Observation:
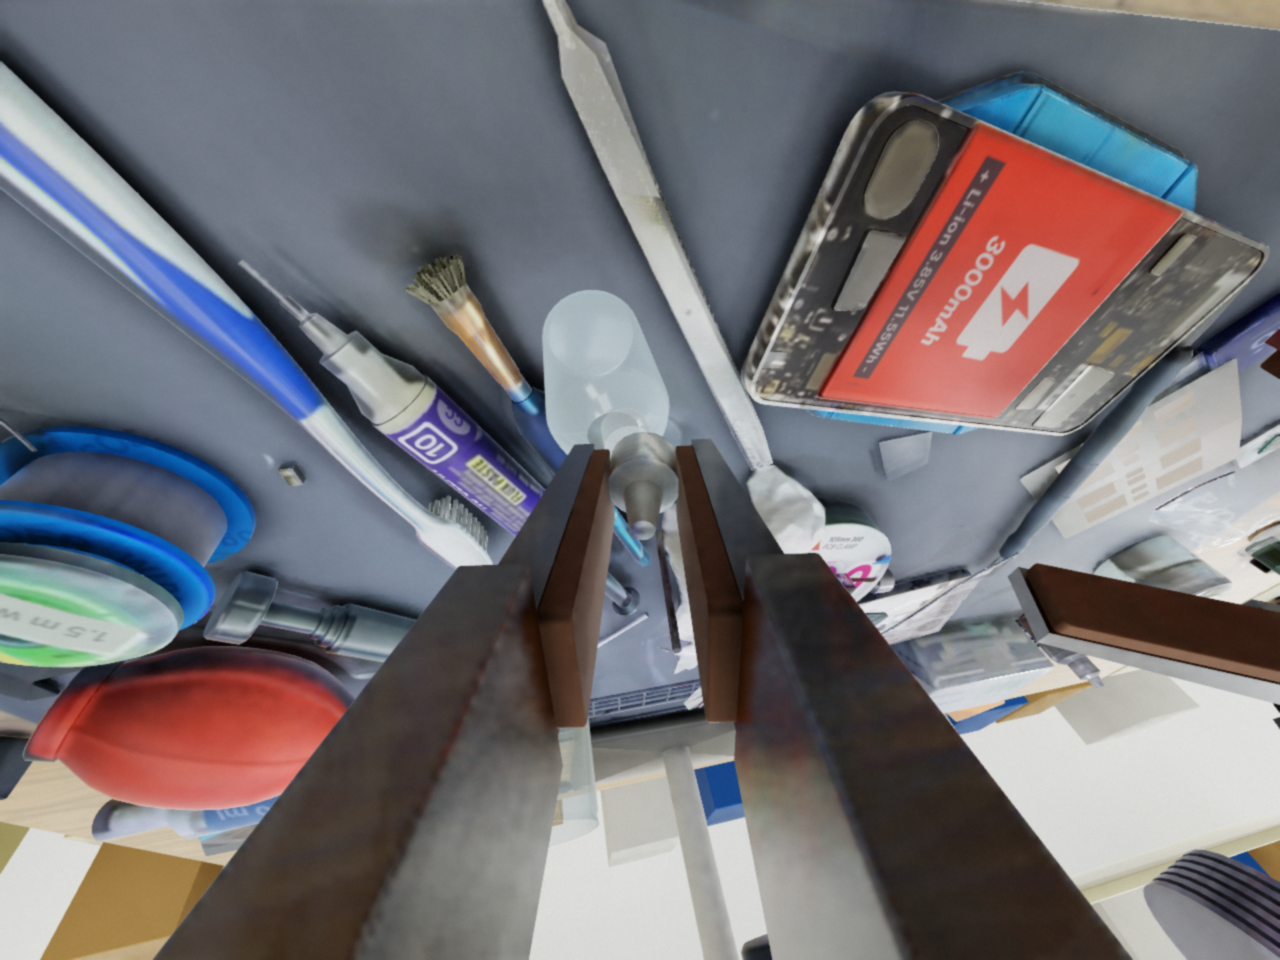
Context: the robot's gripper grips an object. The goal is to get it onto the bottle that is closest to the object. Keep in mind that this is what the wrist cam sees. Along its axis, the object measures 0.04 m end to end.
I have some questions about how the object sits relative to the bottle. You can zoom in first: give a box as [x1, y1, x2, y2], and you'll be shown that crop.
[570, 430, 780, 640]
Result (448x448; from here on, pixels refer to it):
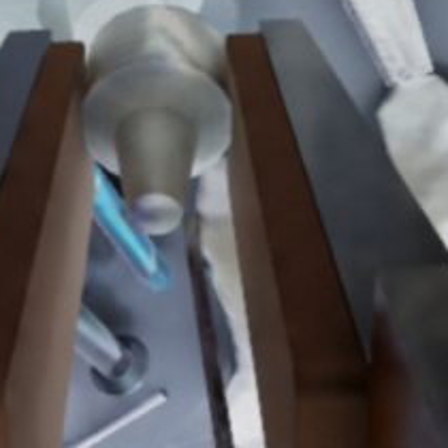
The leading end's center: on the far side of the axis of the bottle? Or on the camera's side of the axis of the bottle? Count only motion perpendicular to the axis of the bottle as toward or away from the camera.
far side
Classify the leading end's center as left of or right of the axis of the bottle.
right
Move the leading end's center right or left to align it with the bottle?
left
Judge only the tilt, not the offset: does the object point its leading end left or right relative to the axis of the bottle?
right
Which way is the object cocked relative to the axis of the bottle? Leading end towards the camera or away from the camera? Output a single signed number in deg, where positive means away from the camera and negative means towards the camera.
10
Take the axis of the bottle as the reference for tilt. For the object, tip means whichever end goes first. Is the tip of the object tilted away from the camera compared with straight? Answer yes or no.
yes
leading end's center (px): (158, 65)
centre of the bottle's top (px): (124, 33)
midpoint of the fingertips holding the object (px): (158, 112)
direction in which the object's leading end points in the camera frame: [0.02, -0.59, 0.81]
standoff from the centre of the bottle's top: 5 mm
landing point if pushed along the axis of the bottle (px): (148, 34)
